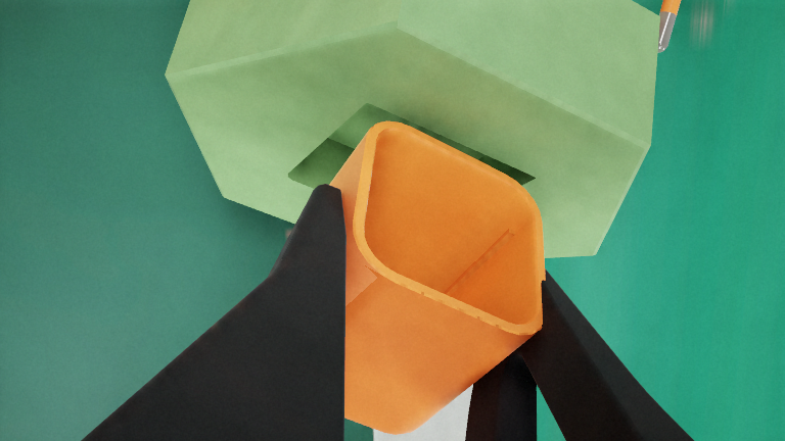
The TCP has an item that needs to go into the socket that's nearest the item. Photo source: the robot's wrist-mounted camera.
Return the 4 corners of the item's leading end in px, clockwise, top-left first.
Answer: [388, 113], [526, 182], [417, 296], [293, 242]

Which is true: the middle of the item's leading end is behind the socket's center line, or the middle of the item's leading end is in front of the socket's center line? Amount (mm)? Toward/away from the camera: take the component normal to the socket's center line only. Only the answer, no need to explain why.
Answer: 6.4 mm in front

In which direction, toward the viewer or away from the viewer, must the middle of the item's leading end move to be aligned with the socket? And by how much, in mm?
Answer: 6.4 mm away

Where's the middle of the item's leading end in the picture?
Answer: [404, 214]

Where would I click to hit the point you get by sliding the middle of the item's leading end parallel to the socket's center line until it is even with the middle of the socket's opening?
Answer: [414, 163]

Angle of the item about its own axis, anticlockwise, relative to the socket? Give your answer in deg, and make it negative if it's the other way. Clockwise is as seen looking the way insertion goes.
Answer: 1.3

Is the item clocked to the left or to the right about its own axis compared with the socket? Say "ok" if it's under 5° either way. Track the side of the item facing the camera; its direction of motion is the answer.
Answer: ok

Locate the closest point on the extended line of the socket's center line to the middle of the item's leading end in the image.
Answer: [392, 226]

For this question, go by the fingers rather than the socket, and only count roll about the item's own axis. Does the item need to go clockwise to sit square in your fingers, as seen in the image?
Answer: No

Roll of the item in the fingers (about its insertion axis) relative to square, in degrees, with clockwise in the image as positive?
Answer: 5.3°

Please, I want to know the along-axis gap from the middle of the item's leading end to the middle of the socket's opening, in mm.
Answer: 10.1

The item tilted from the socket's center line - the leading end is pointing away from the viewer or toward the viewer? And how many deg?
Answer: 21.8° away

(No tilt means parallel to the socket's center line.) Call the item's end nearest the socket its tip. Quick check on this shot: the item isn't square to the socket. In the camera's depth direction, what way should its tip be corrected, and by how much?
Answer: Toward the camera, 21.8°

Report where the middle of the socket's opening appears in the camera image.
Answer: [402, 177]

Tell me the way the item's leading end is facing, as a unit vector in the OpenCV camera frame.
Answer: [0.07, -0.70, 0.71]

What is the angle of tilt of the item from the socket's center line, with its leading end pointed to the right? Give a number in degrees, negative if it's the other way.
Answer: -3.9

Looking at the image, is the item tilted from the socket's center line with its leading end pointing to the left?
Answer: yes

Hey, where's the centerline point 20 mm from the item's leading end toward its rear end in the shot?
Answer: [395, 303]

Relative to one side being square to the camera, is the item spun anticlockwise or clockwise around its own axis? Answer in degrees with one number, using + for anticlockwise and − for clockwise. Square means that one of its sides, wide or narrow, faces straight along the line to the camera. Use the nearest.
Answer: -26.6

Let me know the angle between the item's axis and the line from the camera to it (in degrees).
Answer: 44.4

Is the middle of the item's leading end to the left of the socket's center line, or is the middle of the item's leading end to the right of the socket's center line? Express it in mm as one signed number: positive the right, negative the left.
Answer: 1.6
